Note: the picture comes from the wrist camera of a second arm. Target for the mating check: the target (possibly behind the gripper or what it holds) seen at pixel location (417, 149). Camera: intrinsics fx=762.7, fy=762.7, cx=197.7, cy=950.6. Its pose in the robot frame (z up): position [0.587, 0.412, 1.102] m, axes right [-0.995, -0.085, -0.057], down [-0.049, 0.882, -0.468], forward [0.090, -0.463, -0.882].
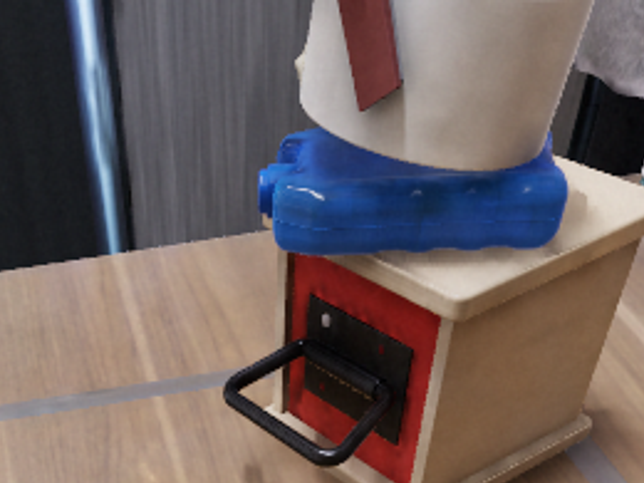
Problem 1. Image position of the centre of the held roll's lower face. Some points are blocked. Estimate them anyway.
(419, 117)

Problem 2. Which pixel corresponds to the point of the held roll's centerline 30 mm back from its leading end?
(443, 19)

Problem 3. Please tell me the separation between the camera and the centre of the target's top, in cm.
54.0 cm

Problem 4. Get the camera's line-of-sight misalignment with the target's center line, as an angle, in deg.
74°

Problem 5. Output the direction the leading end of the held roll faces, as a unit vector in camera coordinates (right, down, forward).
[-0.10, 0.46, 0.88]

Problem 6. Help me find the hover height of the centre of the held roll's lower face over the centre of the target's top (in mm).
9.3 mm

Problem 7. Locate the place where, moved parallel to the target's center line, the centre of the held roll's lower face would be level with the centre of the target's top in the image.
(415, 145)

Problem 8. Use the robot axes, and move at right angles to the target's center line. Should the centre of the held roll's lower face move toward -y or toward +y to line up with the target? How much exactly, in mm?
Hard to tell from this view: probably between 5.0 mm -y and 8.0 mm +y. A closer look or another angle would help.

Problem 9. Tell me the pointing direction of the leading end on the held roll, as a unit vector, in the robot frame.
[0.15, 0.01, -0.99]

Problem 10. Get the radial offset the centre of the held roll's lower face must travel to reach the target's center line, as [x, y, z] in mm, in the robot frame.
[-0.8, 5.7, 0.0]

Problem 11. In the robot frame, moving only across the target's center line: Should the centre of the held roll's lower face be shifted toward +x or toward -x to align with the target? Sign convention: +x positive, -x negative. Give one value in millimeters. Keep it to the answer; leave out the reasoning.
-0.8

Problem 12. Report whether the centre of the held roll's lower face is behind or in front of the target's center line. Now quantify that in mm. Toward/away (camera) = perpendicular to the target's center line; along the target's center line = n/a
Can't tell exactly from this view: probably between 5.0 mm in front and 7.0 mm behind. I'd look again from closer, or from another side.

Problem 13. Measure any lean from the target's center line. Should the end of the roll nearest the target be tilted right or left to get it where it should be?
right

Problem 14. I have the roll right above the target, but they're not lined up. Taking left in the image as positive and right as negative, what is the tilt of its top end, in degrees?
-9°
